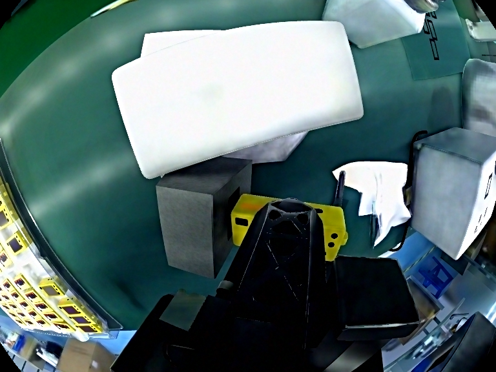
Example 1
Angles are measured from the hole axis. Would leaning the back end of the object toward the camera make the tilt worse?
Yes
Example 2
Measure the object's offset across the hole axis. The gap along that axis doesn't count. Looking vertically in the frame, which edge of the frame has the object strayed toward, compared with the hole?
The bottom edge
